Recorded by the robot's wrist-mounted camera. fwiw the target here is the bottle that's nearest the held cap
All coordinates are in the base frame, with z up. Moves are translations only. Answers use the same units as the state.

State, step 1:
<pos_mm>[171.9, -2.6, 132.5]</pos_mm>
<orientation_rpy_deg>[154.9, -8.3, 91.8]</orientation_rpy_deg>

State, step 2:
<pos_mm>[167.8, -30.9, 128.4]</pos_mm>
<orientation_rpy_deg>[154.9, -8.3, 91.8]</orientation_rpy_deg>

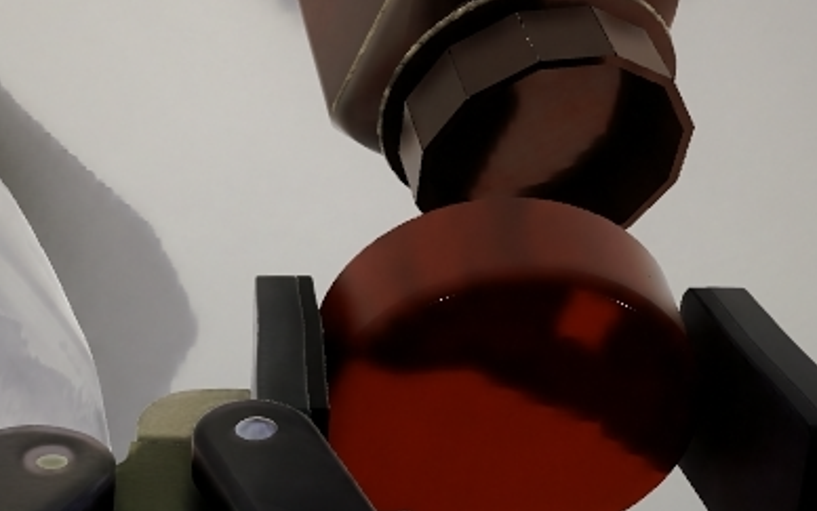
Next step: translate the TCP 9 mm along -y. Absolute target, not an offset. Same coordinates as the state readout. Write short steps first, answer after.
Now at [167.8, -30.9, 128.4]
Move by [0.0, -9.0, 0.0]
x: 167.8 + 0.0 = 167.8
y: -30.9 - 9.0 = -39.9
z: 128.4 + 0.0 = 128.4
Answer: [167.8, -39.9, 128.4]
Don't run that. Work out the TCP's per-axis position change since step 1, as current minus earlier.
[-4.1, -28.3, -4.1]
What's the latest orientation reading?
[154.9, -8.3, 91.8]
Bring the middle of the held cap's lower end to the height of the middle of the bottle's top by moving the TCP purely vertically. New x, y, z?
[167.8, -30.9, 102.1]
